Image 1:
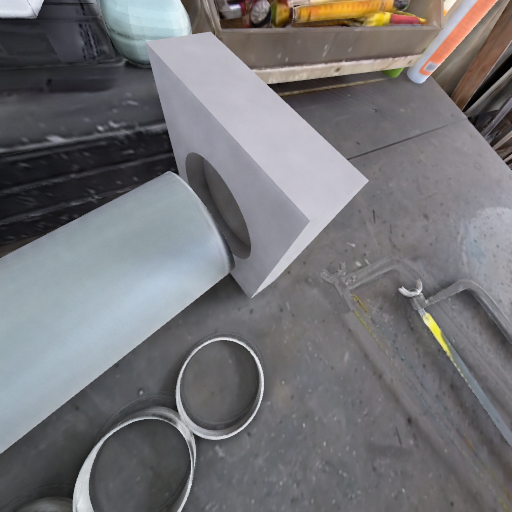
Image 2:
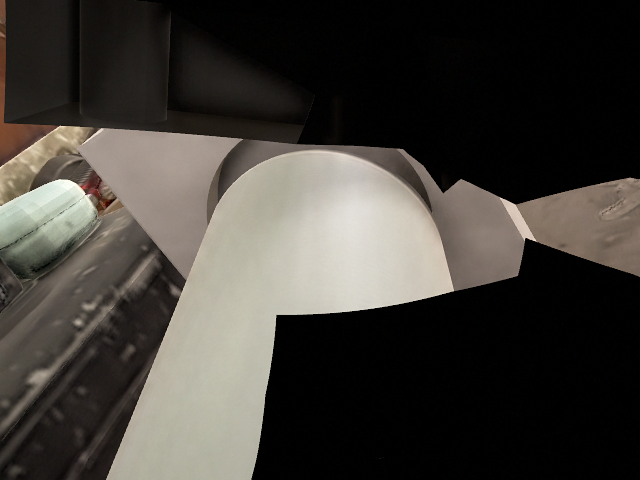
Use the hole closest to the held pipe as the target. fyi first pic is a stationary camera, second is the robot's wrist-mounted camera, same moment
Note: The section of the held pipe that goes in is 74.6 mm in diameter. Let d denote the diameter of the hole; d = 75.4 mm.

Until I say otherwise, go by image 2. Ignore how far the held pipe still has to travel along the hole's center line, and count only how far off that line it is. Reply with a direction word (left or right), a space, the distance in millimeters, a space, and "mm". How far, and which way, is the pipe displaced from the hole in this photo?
right 4.1 mm
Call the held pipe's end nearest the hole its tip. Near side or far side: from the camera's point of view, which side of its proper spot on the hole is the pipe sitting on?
Far side
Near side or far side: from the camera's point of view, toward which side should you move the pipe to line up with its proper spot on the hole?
Near side
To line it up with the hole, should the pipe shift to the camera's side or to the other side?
the camera's side
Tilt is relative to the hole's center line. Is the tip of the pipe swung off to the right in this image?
No.
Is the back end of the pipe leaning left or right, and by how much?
Right, 4°
